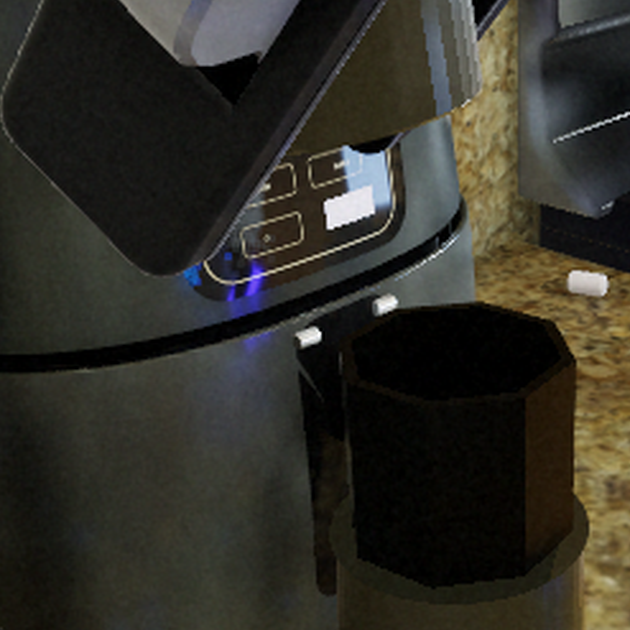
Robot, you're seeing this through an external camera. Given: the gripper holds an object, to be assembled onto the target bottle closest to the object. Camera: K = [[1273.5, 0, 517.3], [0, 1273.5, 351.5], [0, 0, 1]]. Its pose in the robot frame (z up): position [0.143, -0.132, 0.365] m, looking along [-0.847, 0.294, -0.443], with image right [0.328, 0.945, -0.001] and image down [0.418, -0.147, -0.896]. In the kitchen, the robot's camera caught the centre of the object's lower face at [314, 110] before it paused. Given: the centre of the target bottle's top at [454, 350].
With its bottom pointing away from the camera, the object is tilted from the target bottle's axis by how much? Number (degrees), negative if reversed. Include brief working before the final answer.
Bottom at [314, 110]
10 mm back along its center line: [293, 2]
If it were straight, that would be at [306, 1]
The difference has a component of 0.9 px farther from the camera
At about 2.23 px/mm, that's 0.9 / 2.23 = 0.4 mm
Its top leans asin(0.4 / 10) = 2° that way, so its bottom points closer to the camera
Answer: -2
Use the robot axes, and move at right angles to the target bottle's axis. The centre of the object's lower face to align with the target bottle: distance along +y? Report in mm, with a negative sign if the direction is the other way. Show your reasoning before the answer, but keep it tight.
Move right ≈ 12.9 mm, along [0.23, 0.97, 0.00]
Move farther from the camera ≈ 7.0 mm, along [-0.97, 0.23, 0.00]
y: 12.9 × 0.97 + 7.0 × 0.23 = 14.1 mm
Answer: 14.1
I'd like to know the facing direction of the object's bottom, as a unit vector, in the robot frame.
[0.06, 0.11, -0.99]
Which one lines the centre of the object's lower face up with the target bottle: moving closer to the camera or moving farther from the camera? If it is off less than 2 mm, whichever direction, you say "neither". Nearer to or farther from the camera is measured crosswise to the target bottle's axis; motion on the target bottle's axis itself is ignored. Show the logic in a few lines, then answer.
Bottom at [314, 110], target bottle at [454, 350]
Gap along the axis ≈ 29.2 mm
Pushed straight on, it lands at [334, 386]
Its miss has a component of 29.7 px closer to the camera
Scale that way ≈ 4.24 px/mm
Offset = 29.7 / 4.24 = 7.0 mm
Answer: Farther
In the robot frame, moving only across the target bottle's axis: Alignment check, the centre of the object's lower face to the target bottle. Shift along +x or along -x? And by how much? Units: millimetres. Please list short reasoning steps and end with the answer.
Move right ≈ 12.9 mm, along [0.23, 0.97, 0.00]
Move farther from the camera ≈ 7.0 mm, along [-0.97, 0.23, 0.00]
x: 12.9 × 0.23 + 7.0 × -0.97 = -3.8 mm
Answer: 3.8 mm -x
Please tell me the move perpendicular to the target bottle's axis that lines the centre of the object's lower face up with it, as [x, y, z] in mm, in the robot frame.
[-3.9, 14.1, 0.0]
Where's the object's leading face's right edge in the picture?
[483, 85]
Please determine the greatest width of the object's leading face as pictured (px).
346
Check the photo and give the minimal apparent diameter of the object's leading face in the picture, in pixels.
78
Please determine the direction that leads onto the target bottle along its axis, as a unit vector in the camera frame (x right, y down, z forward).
[0.00, 0.90, 0.44]
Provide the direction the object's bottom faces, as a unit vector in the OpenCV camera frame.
[0.12, 0.90, 0.42]
